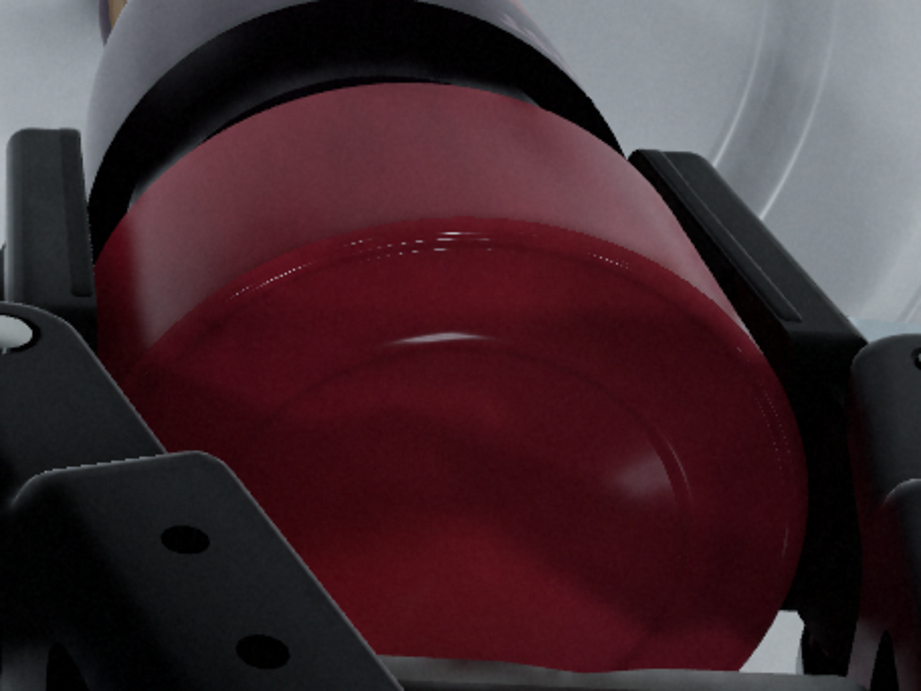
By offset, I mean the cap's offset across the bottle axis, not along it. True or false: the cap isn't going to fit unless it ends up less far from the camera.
True
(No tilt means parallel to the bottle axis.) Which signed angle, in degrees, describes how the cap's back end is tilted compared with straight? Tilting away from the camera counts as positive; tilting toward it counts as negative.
+9°
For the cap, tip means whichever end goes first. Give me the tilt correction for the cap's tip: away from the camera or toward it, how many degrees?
Away from the camera, 9°
